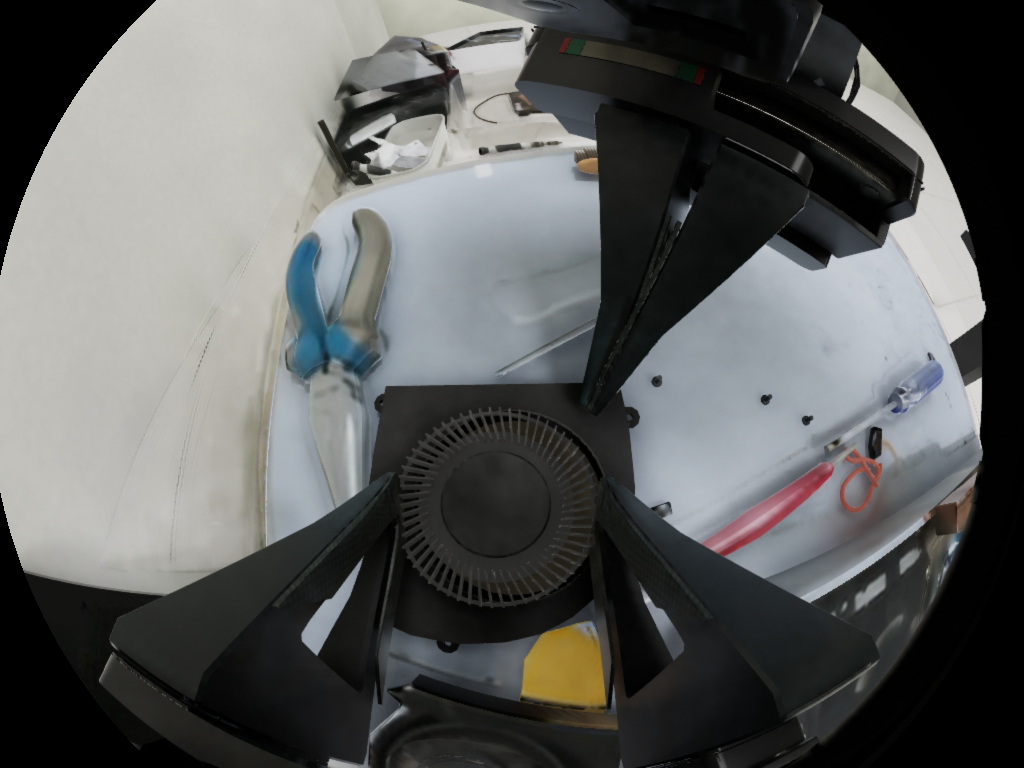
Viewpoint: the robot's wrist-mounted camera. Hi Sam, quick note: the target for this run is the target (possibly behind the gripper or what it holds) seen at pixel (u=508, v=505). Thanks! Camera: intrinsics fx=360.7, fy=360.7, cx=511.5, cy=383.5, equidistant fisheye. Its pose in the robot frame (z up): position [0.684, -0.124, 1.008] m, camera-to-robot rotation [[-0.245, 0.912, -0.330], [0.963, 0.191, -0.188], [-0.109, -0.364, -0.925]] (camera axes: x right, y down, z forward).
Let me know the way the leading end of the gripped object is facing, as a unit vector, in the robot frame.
[0.14, -0.10, -0.98]
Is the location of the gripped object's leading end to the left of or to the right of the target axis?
left
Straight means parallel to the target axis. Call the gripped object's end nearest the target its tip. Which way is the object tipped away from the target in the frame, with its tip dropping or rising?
dropping
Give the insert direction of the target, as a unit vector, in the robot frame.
[0.00, 0.00, -1.00]
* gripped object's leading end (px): x=496, y=505
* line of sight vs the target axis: 7°
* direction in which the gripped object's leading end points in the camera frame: [-0.02, 0.47, 0.88]
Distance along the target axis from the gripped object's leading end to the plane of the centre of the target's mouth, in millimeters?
Hard to tell when looking along the axis: probably 0 to 11 mm. A side view would help.
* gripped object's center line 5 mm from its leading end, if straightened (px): x=493, y=504
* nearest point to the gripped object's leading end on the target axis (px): x=506, y=505
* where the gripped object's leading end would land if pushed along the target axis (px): x=498, y=506
